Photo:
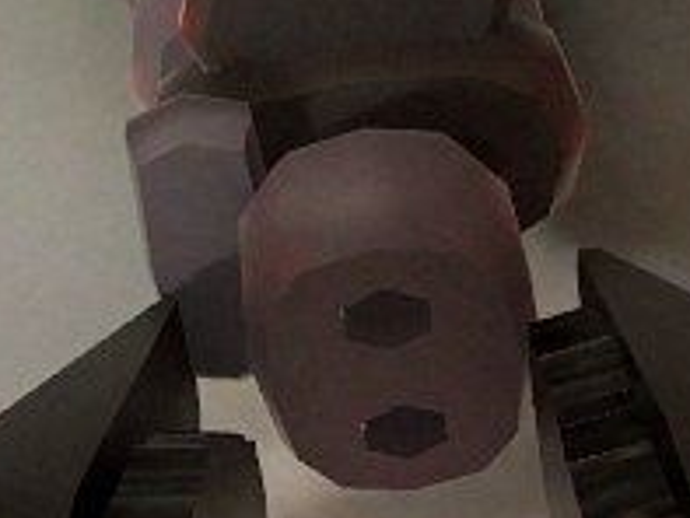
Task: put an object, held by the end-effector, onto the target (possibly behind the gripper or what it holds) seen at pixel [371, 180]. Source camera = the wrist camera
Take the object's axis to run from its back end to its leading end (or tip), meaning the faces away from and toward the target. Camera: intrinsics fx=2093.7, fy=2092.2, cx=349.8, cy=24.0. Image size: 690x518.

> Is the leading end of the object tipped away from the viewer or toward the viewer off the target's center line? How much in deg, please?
12.6° toward

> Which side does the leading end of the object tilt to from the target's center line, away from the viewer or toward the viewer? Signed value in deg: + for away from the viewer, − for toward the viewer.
-12.6

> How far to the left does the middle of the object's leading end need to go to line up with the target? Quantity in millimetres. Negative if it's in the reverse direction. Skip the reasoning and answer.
0

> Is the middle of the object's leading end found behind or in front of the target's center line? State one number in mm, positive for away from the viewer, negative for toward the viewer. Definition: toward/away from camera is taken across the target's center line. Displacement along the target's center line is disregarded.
3

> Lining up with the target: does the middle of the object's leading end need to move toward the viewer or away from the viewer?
toward
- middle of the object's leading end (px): (383, 258)
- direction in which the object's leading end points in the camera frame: [-0.07, -0.70, 0.71]
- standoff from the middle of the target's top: 3 mm
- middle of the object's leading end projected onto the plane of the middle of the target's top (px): (380, 226)
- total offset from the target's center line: 3 mm
